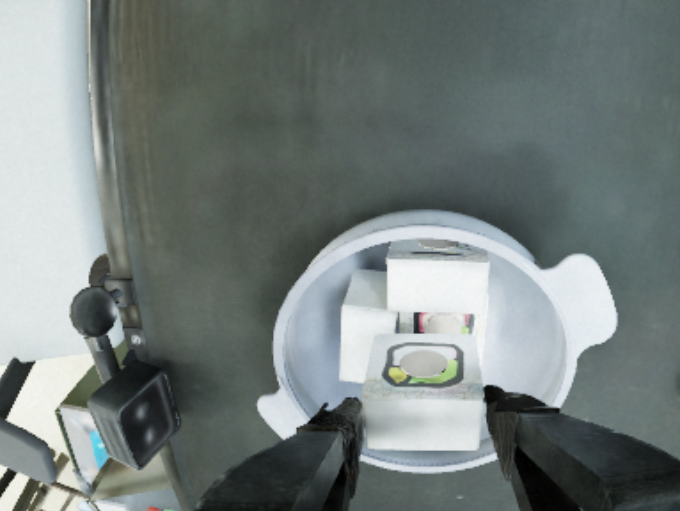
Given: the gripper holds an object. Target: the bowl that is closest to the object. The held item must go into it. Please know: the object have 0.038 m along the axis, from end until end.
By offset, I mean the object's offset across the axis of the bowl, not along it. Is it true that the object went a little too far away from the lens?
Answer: No
